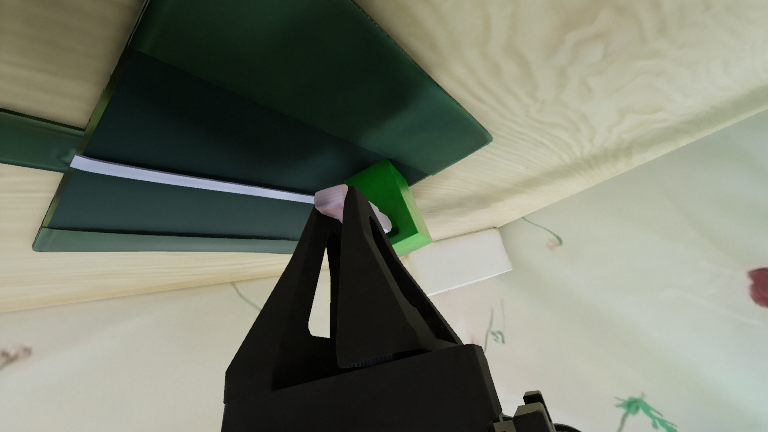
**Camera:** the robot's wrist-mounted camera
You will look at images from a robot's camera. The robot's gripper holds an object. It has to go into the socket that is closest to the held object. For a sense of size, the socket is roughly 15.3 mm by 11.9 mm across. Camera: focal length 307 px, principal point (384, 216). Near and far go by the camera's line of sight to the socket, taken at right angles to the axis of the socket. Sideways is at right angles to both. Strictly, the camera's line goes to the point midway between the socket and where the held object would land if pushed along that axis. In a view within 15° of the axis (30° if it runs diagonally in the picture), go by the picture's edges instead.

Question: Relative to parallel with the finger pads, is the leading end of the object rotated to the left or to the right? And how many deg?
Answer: left, 1°
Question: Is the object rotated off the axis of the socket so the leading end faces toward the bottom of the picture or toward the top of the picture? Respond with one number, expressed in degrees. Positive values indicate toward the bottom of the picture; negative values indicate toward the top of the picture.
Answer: 2
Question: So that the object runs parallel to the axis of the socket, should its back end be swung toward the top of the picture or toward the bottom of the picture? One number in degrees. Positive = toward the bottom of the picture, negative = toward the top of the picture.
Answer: 2
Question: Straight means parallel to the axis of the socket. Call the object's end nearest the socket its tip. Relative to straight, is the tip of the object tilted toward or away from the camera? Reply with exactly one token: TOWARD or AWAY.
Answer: TOWARD
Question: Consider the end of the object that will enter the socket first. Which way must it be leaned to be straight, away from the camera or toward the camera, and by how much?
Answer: Away from the camera, 2°
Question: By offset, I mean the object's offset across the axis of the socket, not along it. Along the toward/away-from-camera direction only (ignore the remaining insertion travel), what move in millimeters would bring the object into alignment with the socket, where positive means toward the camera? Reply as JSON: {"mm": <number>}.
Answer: {"mm": 2.2}
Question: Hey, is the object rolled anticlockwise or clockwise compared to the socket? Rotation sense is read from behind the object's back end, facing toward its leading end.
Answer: clockwise
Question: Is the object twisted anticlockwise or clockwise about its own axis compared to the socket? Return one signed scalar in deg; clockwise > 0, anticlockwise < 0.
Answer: 13
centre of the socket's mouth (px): (385, 229)
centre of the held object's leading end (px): (381, 227)
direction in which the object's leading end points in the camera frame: [0.35, 0.24, 0.91]
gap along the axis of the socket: 2.4 mm
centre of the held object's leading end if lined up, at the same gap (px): (384, 229)
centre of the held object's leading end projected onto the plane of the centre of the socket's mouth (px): (382, 228)
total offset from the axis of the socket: 2.2 mm
